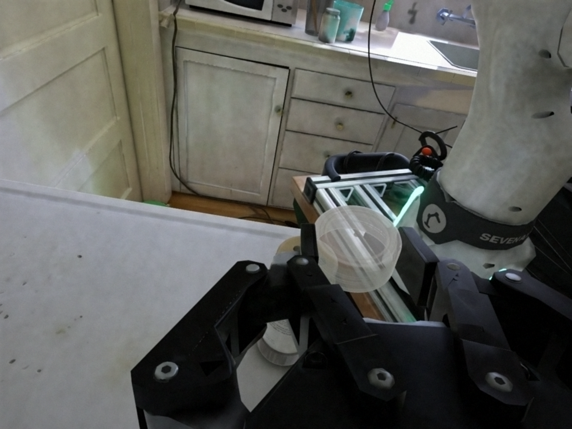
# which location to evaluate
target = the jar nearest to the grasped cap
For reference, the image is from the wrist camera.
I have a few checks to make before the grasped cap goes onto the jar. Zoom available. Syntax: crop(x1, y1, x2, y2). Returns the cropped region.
crop(200, 169, 460, 429)
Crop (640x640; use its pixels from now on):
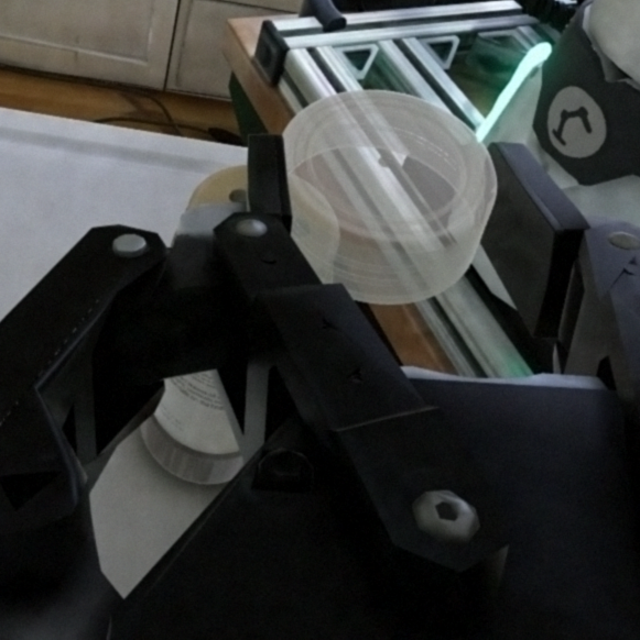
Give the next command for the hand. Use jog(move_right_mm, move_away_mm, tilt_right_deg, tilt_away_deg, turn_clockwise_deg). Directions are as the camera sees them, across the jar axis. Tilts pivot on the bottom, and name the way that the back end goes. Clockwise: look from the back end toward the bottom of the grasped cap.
jog(-23.2, 13.3, 7, 5, 0)
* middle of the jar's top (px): (264, 218)
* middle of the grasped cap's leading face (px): (372, 217)
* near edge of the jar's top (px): (240, 275)
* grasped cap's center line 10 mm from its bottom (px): (380, 186)
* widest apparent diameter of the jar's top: 156 px
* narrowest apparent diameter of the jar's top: 114 px
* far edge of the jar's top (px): (285, 168)
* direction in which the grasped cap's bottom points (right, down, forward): [-0.01, 0.72, 0.69]
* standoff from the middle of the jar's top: 26 mm
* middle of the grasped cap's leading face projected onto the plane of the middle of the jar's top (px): (341, 290)
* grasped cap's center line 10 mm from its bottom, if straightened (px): (386, 185)
